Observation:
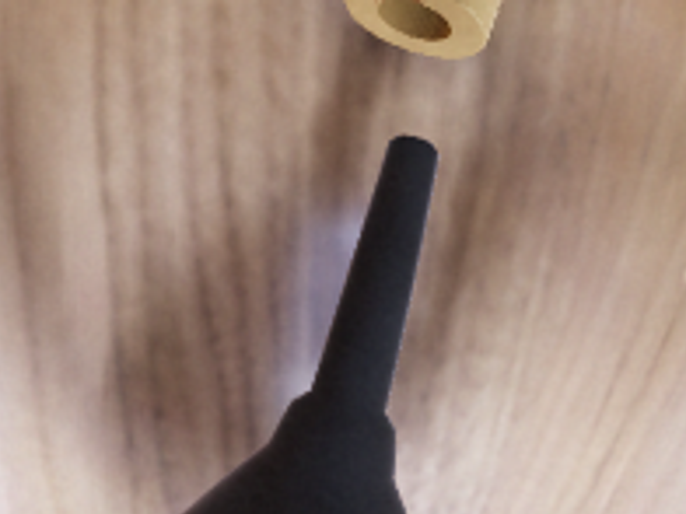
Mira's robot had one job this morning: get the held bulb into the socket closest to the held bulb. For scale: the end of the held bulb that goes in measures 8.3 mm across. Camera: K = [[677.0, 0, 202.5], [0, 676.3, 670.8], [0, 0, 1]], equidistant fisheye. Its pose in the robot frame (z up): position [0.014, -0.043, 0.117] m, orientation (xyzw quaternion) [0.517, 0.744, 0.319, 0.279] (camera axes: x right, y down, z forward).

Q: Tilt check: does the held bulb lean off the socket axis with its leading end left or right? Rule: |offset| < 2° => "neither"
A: Left

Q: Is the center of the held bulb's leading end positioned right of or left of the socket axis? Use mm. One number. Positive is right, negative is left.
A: 5

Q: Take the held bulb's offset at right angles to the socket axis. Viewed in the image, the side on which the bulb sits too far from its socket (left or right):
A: Right

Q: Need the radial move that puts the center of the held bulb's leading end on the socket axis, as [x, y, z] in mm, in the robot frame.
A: [-0.9, -6.0, 2.1]

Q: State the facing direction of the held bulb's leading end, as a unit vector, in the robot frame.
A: [-0.92, -0.11, -0.37]

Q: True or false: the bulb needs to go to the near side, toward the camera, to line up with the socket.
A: True

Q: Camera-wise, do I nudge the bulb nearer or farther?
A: nearer

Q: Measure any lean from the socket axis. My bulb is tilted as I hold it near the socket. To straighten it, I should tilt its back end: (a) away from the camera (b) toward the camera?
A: b

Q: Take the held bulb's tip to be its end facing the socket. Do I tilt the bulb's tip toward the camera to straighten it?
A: No.

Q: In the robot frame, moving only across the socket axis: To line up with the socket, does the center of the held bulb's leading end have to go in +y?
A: No
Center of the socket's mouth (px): [414, 20]
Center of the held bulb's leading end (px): [415, 142]
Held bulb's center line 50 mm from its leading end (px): [321, 501]
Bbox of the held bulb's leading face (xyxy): [389, 132, 441, 153]
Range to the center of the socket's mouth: 9.8 cm
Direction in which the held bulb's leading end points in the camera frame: [0.21, -0.86, -0.47]
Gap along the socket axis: 16 mm
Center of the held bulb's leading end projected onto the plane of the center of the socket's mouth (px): [451, 47]
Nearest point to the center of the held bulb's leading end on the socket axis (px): [376, 118]
